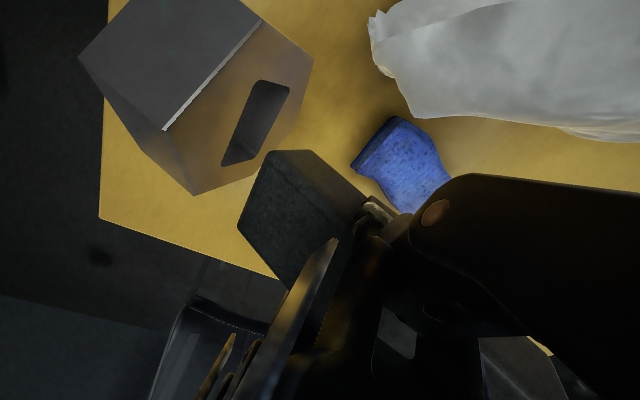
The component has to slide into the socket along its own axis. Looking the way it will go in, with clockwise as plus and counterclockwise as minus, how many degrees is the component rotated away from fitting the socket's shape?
-2°
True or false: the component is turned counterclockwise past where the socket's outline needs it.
True
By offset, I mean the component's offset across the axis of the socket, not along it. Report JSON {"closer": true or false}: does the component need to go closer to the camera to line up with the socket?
{"closer": false}
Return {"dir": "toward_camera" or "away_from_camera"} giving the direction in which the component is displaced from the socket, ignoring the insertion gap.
{"dir": "toward_camera"}
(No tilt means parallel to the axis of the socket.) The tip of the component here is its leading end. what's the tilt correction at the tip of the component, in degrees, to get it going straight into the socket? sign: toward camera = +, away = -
+14°
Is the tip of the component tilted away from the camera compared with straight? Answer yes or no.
yes
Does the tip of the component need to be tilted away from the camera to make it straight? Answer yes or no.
no
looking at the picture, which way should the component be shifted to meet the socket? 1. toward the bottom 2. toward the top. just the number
2
